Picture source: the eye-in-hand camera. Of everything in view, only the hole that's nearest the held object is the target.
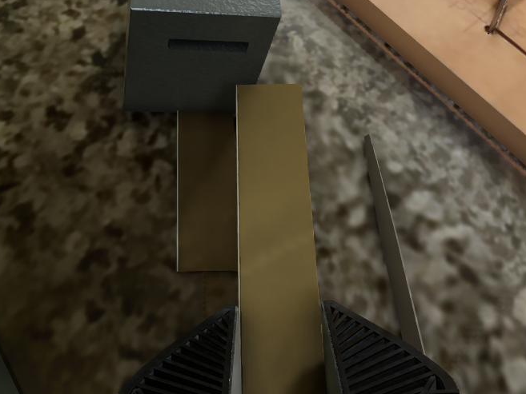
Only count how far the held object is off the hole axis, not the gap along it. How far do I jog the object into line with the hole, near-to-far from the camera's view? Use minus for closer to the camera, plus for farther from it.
-10 mm
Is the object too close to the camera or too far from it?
Too far
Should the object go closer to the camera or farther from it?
Closer
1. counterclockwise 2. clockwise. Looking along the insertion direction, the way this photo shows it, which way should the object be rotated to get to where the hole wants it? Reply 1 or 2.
2
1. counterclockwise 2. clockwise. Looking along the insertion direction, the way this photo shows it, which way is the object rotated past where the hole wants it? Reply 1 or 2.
1
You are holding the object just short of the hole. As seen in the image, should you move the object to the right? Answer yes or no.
No
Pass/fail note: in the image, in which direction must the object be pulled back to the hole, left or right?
Left
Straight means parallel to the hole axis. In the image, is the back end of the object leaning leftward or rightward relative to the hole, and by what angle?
Leftward, 4°
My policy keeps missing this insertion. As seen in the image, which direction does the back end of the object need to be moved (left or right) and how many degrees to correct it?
Right, 4 degrees
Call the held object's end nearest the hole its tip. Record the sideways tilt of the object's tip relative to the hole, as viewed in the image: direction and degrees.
Right, 4°
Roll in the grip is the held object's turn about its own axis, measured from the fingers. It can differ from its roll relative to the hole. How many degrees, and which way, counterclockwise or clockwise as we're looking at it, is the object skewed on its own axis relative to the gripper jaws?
3 degrees clockwise
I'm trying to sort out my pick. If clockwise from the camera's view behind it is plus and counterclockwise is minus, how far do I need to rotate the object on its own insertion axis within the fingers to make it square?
-3°
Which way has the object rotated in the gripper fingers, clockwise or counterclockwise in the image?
Clockwise
